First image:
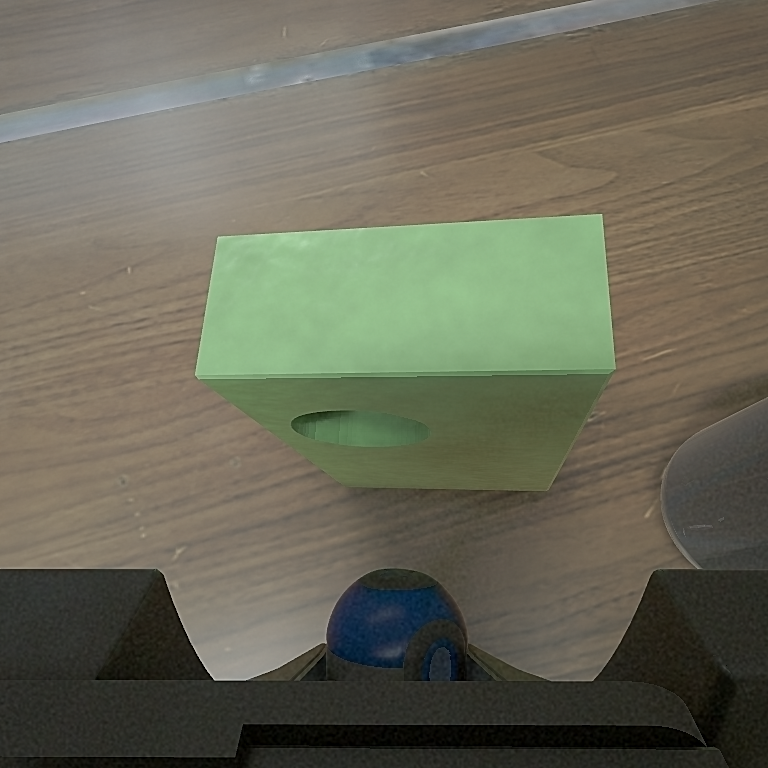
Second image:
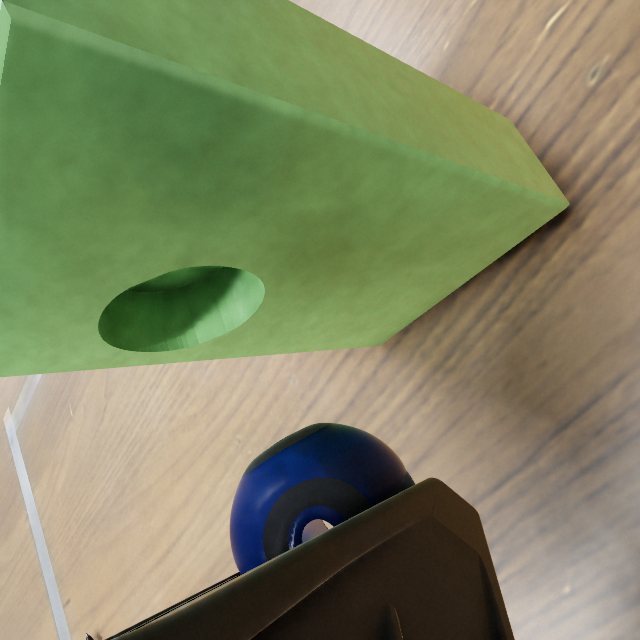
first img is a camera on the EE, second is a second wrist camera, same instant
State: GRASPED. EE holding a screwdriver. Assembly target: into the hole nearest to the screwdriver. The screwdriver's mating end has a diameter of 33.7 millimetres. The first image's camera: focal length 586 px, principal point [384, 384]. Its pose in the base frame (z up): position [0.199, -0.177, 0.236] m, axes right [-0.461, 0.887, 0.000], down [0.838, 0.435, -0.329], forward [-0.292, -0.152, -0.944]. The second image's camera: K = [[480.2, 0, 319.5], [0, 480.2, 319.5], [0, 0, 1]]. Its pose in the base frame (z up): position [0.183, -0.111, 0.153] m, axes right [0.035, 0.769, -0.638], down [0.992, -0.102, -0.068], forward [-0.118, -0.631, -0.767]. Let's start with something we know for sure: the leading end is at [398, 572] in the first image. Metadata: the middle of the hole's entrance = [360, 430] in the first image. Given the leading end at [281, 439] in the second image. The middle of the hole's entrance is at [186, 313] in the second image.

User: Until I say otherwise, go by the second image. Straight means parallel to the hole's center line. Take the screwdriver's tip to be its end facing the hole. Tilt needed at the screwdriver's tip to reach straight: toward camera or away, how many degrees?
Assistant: Away, 9°

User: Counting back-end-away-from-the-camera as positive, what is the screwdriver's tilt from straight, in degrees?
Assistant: 9 degrees

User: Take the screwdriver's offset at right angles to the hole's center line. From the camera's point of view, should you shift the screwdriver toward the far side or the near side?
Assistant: The far side

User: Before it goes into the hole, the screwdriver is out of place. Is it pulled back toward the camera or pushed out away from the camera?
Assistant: Pulled back

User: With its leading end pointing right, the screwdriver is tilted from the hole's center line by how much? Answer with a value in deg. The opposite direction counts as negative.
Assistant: -11

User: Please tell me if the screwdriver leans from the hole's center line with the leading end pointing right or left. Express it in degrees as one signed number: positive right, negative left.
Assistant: -11

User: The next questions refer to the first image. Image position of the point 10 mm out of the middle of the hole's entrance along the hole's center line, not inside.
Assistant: [358, 469]

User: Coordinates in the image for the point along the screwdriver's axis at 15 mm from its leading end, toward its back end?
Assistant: [397, 636]

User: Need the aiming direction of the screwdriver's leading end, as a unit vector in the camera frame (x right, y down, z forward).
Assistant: [0.03, -1.00, 0.09]

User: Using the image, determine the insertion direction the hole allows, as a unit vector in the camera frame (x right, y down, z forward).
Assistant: [0.05, -0.94, 0.33]

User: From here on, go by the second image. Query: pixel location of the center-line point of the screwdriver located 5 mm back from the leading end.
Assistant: [294, 463]

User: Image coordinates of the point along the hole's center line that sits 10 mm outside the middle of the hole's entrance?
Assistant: [198, 354]

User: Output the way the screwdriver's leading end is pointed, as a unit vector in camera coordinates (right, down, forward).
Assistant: [-0.51, -0.84, 0.18]

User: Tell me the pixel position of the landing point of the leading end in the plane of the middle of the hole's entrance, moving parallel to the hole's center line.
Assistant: [229, 288]

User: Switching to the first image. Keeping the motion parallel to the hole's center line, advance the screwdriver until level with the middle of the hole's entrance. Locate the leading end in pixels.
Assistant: [403, 436]

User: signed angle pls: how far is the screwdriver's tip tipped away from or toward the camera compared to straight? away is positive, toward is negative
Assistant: -14°
